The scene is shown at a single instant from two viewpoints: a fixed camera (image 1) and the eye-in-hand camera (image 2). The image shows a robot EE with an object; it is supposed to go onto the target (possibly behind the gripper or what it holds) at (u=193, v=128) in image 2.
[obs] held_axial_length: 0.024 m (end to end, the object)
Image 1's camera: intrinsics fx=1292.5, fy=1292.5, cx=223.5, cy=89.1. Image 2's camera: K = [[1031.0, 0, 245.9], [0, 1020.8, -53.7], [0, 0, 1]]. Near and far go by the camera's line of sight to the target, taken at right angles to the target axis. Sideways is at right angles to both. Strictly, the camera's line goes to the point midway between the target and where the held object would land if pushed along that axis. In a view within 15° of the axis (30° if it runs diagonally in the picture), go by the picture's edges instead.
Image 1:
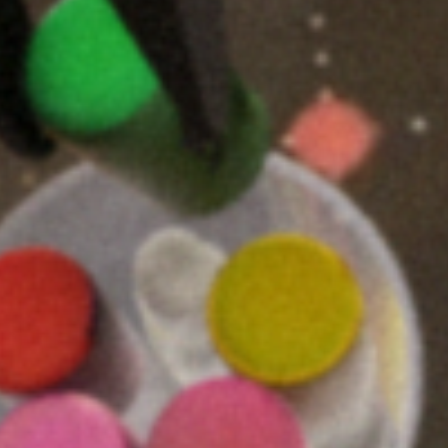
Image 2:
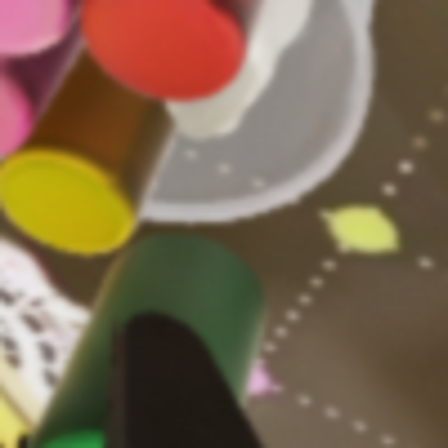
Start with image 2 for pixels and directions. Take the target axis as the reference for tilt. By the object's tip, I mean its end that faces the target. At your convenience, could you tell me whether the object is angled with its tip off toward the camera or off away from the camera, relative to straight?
Away

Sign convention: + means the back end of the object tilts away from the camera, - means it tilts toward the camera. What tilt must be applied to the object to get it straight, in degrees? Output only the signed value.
+12

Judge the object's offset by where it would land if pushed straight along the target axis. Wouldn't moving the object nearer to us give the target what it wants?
Yes

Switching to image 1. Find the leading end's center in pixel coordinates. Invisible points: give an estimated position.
(196, 143)

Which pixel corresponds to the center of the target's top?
(165, 254)

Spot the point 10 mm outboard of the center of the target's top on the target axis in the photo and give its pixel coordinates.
(146, 224)

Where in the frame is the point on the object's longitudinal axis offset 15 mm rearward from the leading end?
(136, 90)

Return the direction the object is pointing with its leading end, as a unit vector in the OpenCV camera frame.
[0.36, 0.37, 0.85]

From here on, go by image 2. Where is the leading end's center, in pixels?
(186, 299)

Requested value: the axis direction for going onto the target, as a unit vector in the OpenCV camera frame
[0.24, -0.55, 0.80]

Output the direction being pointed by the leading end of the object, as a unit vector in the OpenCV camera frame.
[0.19, -0.37, 0.91]

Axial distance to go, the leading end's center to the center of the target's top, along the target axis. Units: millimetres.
15.2 mm

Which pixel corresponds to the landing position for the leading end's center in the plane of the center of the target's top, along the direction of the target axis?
(225, 188)

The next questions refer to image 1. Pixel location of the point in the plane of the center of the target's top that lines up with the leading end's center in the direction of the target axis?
(220, 196)

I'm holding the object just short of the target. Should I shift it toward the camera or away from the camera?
I should shift it toward the camera.

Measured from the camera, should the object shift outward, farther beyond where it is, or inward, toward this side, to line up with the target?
Inward
